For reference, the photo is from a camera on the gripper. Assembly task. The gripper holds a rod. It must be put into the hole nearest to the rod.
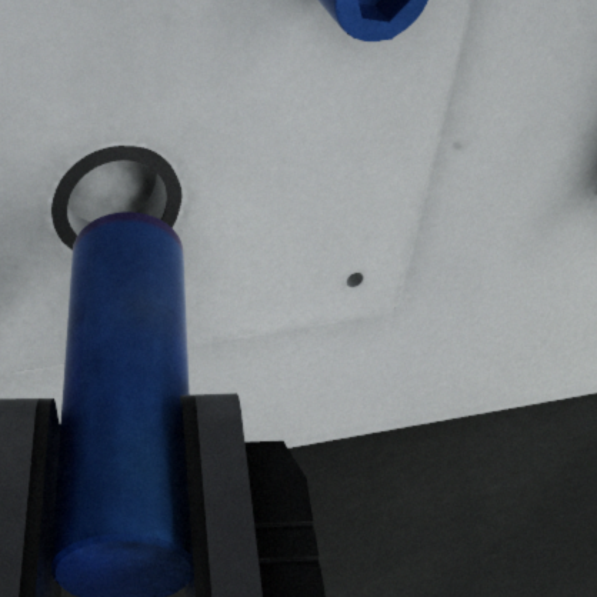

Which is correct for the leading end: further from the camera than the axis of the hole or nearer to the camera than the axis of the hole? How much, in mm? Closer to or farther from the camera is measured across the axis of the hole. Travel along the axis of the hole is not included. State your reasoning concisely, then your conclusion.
Leading end at (128, 252), hole at (118, 207)
Gap along the axis ≈ 18.2 mm
Pushed straight in, it lands at (106, 186)
Its miss has a component of 23.7 px nearer to the camera
Scale that way ≈ 5.21 px/mm
Offset = 23.7 / 5.21 = 4.5 mm
So: 4.5 mm nearer
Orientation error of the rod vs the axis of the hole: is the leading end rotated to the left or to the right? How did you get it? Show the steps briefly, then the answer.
Leading end at (128, 252)
50 mm back along its center line: (125, 561)
If it were straight, that would be at (220, 526)
The difference has a component of 102.8 px to the left
At about 9.26 px/mm, that's 102.8 / 9.26 = 11.1 mm
Its back end leans asin(11.1 / 50) = 13° that way, so its leading end points to the right
So: Right
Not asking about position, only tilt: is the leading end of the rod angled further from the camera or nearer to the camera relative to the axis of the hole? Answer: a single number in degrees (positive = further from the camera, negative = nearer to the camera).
-3
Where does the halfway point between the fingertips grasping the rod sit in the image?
(119, 484)
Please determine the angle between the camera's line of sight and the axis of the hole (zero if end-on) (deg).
35
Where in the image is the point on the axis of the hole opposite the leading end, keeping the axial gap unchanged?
(141, 273)
